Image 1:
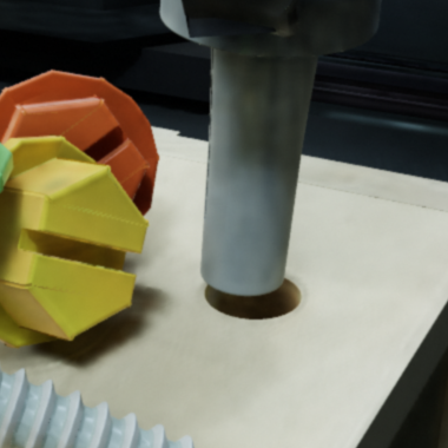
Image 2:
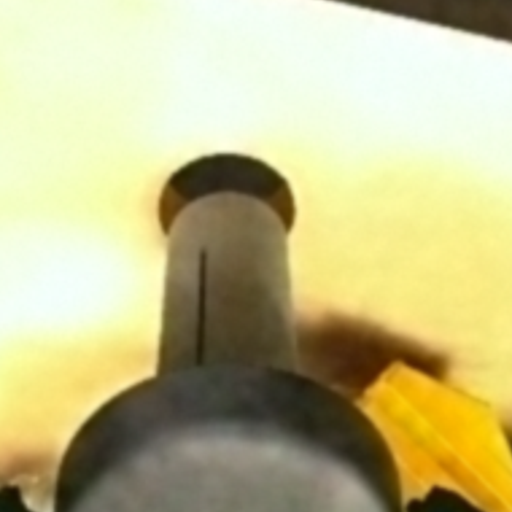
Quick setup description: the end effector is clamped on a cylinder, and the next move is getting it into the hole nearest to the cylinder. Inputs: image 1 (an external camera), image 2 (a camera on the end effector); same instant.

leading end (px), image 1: (242, 275)
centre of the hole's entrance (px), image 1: (252, 294)
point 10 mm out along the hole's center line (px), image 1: (255, 242)
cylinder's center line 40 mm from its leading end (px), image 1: (264, 50)
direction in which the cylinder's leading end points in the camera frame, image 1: [-0.01, 0.85, 0.52]
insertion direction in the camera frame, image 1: [0.04, 0.86, 0.51]
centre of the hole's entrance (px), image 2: (226, 211)
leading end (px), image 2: (227, 241)
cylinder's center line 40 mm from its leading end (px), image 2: (228, 463)
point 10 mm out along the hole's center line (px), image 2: (227, 261)
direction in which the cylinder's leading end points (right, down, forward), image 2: [-0.01, -0.57, 0.82]
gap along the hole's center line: 3.4 mm
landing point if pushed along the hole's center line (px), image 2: (227, 224)
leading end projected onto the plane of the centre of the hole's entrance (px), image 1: (241, 293)
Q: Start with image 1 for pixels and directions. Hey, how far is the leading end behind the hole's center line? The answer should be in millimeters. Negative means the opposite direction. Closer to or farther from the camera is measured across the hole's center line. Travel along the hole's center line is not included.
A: 0.2
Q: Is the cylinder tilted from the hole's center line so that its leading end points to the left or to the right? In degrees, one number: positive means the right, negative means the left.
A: -2.9
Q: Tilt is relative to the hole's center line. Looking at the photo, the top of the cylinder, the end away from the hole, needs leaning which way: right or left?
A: left
